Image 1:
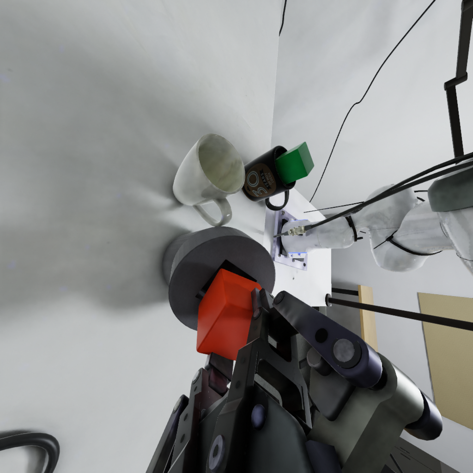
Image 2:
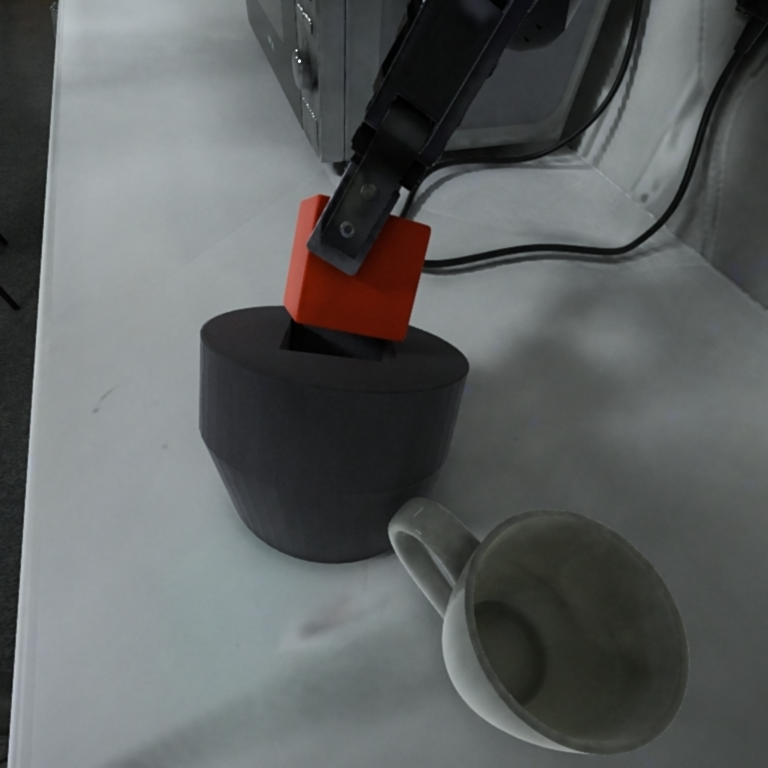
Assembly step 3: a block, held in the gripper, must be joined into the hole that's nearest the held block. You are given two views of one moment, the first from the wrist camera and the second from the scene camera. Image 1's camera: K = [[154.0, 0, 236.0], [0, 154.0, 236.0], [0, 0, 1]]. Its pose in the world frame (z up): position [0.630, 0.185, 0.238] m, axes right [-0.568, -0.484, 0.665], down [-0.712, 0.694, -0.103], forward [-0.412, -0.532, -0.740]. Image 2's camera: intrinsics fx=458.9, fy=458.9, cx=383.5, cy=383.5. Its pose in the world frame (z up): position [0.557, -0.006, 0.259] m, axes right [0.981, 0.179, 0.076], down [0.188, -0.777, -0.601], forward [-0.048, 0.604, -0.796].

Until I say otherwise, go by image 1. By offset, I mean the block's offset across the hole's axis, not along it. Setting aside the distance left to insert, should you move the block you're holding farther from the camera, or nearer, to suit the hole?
Nearer
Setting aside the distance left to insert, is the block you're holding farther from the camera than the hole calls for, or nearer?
Farther
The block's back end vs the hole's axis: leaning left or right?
left
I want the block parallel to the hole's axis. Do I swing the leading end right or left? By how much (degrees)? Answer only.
8° left
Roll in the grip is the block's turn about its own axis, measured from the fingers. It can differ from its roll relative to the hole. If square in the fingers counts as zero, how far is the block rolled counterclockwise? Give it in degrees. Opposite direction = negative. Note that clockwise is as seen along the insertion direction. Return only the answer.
11
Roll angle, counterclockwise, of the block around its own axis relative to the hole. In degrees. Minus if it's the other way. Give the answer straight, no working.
12
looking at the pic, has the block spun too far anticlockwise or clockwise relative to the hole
anticlockwise
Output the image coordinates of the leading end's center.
(229, 294)
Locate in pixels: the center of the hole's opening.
(227, 288)
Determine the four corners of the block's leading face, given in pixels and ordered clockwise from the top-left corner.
(220, 267), (259, 283), (237, 317), (198, 305)
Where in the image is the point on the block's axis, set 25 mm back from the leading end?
(233, 311)
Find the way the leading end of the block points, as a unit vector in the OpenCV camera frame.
[-0.18, -0.31, 0.93]
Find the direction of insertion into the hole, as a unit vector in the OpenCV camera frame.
[-0.31, -0.27, 0.91]
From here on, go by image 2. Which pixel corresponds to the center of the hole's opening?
(340, 338)
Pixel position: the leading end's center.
(339, 322)
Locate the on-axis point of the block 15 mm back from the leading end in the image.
(346, 290)
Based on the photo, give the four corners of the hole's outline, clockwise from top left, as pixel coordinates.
(291, 318), (388, 331), (399, 364), (278, 349)
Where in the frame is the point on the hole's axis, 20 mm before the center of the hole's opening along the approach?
(345, 297)
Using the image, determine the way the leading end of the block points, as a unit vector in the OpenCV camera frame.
[-0.23, 0.94, 0.24]
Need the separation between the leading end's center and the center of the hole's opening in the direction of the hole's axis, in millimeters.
7.4
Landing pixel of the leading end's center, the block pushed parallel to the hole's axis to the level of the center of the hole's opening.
(337, 337)
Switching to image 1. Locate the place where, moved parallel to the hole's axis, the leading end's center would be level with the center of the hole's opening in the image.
(227, 290)
